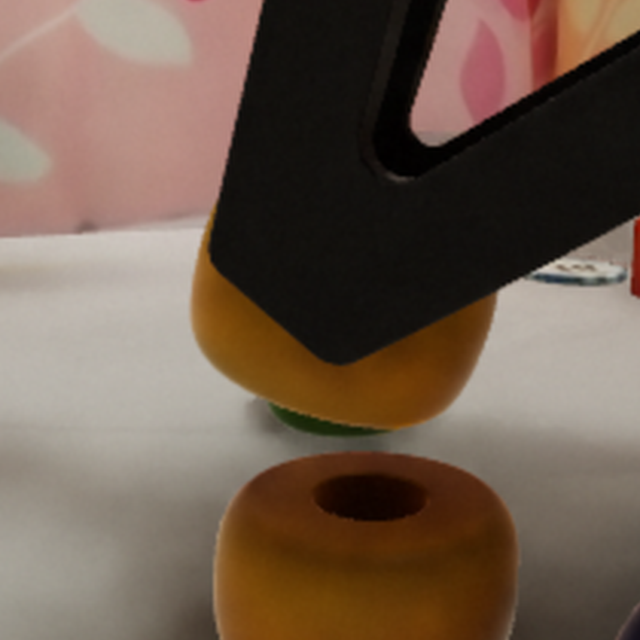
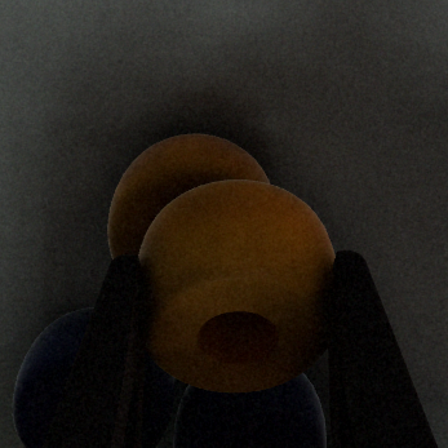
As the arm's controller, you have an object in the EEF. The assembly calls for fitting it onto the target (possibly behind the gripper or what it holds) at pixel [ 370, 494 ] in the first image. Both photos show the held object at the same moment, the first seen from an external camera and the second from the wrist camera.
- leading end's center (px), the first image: (318, 377)
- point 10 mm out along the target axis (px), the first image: (375, 390)
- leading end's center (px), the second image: (236, 238)
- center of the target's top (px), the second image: (190, 249)
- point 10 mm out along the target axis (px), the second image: (186, 284)
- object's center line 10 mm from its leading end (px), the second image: (237, 289)
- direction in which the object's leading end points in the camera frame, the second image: [-0.05, -0.56, 0.82]
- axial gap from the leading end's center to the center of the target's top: 8.6 mm
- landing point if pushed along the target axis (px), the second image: (237, 211)
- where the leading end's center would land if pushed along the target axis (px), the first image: (316, 458)
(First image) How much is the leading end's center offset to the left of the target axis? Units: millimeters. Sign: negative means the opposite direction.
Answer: +5.3
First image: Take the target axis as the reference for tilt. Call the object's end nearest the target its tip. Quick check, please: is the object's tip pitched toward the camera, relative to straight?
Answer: No
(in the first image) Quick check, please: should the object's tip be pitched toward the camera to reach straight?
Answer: Yes
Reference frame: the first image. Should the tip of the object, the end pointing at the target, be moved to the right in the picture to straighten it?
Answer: Yes
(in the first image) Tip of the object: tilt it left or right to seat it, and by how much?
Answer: Right by 15°
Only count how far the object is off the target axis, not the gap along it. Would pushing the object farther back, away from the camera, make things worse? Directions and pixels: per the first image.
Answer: Yes
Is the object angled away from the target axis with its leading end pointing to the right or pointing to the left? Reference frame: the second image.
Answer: left
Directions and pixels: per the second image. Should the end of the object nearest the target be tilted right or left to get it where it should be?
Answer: right
